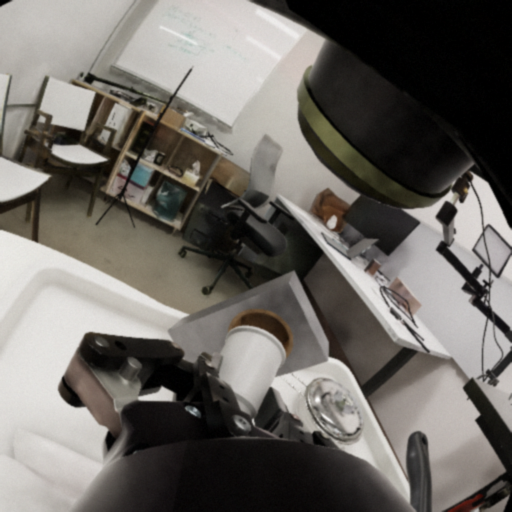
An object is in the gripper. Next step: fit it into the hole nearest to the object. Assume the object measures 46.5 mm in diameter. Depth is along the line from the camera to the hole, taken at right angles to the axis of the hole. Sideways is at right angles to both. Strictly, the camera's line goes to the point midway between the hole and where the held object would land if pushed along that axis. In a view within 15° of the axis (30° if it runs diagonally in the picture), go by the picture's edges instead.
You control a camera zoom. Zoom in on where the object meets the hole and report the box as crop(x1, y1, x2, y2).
crop(210, 260, 350, 400)
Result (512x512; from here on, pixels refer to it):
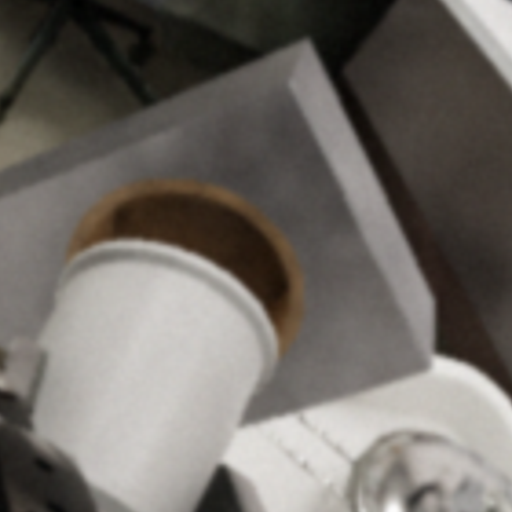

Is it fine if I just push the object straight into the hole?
No. Swing the object's rear end 16 deg towards the camera, pivoting on its leading end. Shift the object 3 mm away from the camera. Then push it straight in.

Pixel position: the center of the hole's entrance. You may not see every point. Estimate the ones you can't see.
[182, 289]

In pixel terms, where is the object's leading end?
[166, 325]

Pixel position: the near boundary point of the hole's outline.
[223, 203]

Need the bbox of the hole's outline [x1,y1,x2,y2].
[79, 192, 290, 377]

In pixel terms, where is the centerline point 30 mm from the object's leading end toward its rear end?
[109, 437]

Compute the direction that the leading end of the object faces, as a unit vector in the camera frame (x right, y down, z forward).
[0.34, -0.44, 0.83]

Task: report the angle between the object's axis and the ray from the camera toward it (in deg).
51 deg

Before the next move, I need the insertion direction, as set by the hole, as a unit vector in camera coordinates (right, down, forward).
[0.25, -0.21, 0.95]

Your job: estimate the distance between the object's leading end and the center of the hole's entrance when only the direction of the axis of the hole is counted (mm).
19 mm

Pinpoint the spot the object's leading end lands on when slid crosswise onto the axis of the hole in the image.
[159, 335]

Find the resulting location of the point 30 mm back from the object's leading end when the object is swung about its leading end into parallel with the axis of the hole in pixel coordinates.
[123, 412]

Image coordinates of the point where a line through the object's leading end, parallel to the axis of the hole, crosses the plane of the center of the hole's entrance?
[187, 280]
